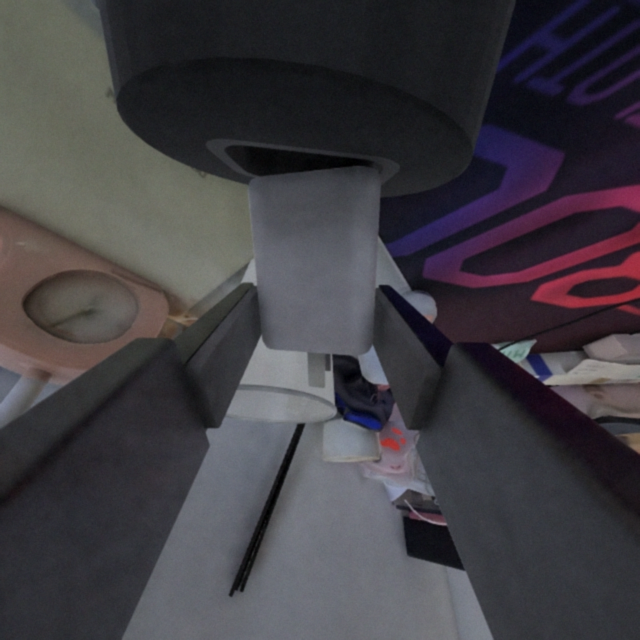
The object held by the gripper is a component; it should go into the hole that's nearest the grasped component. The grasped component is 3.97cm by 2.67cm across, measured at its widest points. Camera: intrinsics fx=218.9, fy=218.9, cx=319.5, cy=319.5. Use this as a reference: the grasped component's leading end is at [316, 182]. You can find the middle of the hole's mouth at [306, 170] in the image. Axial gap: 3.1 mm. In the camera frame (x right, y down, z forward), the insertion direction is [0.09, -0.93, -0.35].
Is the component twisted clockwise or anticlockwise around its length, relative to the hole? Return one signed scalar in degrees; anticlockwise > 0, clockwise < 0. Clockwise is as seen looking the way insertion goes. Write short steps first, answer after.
Across its leading end, its midline runs from [261, 187] to [378, 176]
Matched to the hole, that would run from [256, 183] to [376, 181]
So it's rolled about 13° anticlockwise
Final answer: +13

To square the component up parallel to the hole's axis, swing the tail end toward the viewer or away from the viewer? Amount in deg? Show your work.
Leading end at [316, 182]
50 mm back along its center line: [319, 330]
If it were straight, that would be at [305, 327]
The difference has a component of 4.2 px toward the viewer
At about 1.01 px/mm, that's 4.2 / 1.01 = 4.2 mm
Its tail end leans asin(4.2 / 50) = 5° that way, so its leading end points away from the viewer
Final answer: 5° away

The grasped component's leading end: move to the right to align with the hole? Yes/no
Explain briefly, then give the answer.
Leading end at [316, 182], hole at [306, 170]
Gap along the axis ≈ 3.1 mm
Pushed straight in, it lands at [317, 171]
Its miss has a component of 10.6 px to the right
Scale that way ≈ 3.19 px/mm
Offset = 10.6 / 3.19 = 3.3 mm
Final answer: no

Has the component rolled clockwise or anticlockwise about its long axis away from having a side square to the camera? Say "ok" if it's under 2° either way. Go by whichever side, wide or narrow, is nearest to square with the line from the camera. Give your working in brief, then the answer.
Across its leading end, its midline runs from [261, 187] to [378, 176]
Square to the camera, that would run from [256, 183] to [376, 181]
So it's rolled about 13° anticlockwise
Final answer: anticlockwise

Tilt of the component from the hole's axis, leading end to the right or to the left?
left

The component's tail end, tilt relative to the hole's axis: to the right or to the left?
right

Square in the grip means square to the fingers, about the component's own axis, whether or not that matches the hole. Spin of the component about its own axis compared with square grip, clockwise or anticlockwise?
anticlockwise

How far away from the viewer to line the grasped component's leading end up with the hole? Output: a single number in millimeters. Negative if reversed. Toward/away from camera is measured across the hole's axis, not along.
+0.6

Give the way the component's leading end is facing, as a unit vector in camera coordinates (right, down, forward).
[-0.02, -0.96, -0.28]

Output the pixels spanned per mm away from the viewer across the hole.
0.9
